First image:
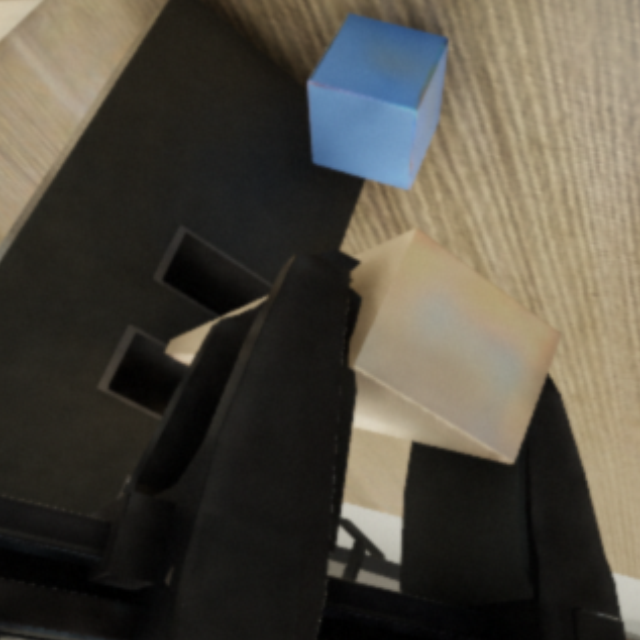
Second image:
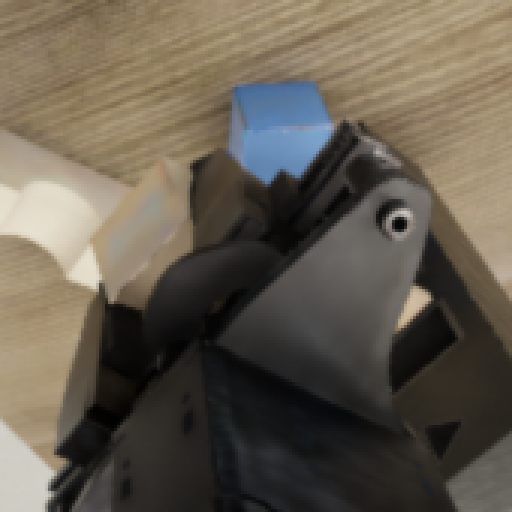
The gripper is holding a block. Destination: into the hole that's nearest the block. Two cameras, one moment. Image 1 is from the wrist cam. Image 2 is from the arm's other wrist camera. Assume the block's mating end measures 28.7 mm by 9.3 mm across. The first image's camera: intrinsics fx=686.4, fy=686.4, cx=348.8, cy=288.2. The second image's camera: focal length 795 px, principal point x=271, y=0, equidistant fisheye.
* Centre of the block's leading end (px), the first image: x=219, y=373
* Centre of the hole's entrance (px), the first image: x=184, y=392
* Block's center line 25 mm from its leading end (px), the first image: x=261, y=370
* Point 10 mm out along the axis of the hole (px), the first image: x=203, y=388
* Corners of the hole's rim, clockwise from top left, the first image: x=135, y=331, x=252, y=395, x=230, y=450, x=106, y=389
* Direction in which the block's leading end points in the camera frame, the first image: [-0.52, 0.13, 0.85]
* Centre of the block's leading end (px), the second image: x=396, y=329
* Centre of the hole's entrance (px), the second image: x=403, y=359
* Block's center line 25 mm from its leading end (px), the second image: x=338, y=309
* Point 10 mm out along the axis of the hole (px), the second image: x=381, y=348
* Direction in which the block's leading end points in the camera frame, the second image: [0.71, 0.48, 0.51]
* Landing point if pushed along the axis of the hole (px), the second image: x=406, y=334
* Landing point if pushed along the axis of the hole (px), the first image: x=209, y=376
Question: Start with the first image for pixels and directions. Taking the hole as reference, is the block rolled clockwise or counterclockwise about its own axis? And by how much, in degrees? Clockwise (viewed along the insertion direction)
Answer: 0 deg
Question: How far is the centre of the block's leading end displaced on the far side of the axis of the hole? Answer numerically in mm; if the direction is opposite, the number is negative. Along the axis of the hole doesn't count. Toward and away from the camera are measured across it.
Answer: 7.4
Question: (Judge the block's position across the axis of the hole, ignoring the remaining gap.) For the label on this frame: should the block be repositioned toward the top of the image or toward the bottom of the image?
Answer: Bottom
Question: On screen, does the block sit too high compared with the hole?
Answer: Yes
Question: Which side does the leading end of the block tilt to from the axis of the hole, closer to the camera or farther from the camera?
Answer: Farther
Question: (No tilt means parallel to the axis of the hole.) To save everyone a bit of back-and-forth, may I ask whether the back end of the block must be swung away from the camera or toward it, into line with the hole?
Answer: Away
